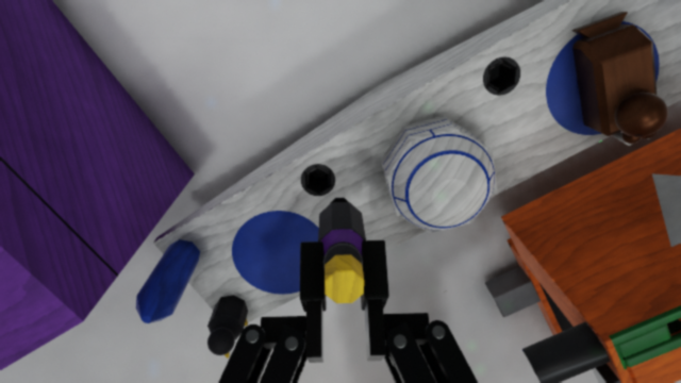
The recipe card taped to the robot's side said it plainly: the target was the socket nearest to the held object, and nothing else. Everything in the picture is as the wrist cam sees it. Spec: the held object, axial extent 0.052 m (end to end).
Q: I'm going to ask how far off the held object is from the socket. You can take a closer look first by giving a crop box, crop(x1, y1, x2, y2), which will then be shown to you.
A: crop(260, 130, 380, 250)
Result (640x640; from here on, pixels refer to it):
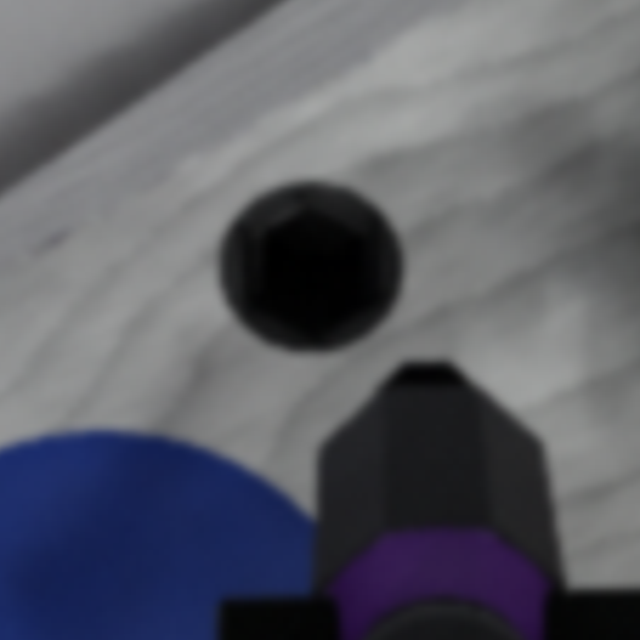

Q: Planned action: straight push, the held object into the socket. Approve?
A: Not yet. Move the held object 8.1 mm to the left and 1.2 mm toward the viewer. Then slide it straight in.

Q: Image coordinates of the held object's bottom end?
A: [426, 396]

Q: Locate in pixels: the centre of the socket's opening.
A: [311, 268]

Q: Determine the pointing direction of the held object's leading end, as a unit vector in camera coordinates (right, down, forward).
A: [-0.02, -0.38, 0.92]

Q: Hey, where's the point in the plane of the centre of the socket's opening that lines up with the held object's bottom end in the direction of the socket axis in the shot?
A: [418, 281]

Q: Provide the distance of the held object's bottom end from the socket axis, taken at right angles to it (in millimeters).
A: 8.2 mm
